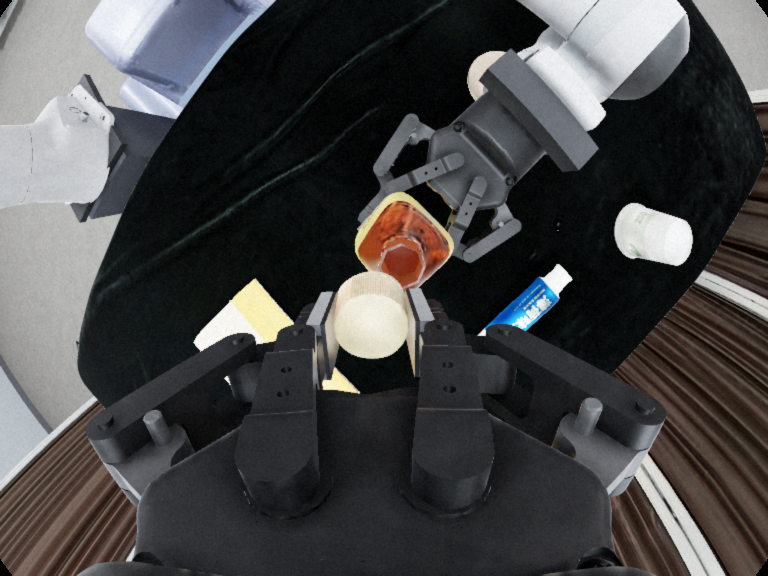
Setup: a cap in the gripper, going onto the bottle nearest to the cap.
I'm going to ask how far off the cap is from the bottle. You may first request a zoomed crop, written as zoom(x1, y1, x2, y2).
zoom(300, 210, 460, 370)
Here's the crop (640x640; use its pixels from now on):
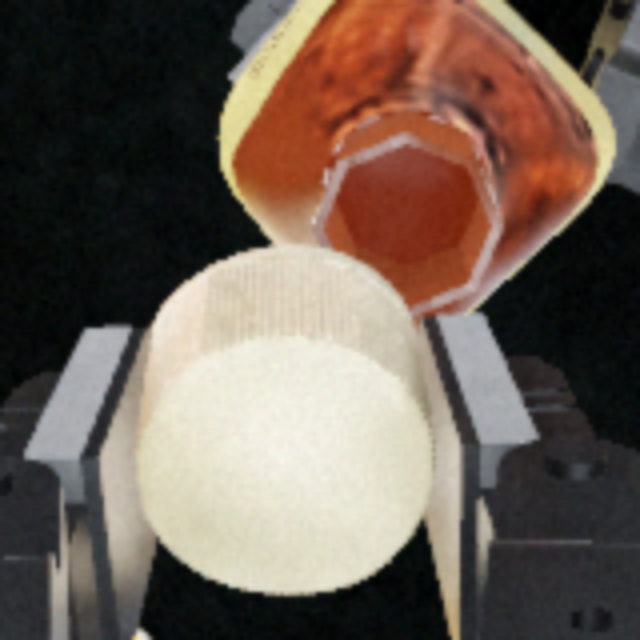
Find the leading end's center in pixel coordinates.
[284, 365]
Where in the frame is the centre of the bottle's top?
[407, 226]
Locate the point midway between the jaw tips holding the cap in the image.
[288, 428]
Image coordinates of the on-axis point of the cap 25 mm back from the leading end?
[283, 472]
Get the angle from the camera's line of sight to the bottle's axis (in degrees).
13.5 deg
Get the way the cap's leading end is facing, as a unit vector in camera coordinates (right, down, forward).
[-0.03, -0.38, 0.93]
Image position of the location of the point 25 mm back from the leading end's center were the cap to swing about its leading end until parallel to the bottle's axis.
[260, 452]
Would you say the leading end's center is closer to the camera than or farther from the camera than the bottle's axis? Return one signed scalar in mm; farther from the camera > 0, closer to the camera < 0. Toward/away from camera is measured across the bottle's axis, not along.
13.0
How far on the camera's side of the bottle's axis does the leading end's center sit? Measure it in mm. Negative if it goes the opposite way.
-13.0
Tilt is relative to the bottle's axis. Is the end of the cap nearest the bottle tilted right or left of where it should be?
left
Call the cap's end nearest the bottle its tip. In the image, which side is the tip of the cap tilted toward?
Left
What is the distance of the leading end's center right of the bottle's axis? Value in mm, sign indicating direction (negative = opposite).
-11.9
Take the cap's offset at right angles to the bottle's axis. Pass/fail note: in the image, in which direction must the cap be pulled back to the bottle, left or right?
Right
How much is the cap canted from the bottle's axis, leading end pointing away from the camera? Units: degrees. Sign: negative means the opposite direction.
-4.1
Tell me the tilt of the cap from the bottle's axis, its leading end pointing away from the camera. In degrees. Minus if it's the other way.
-4.1
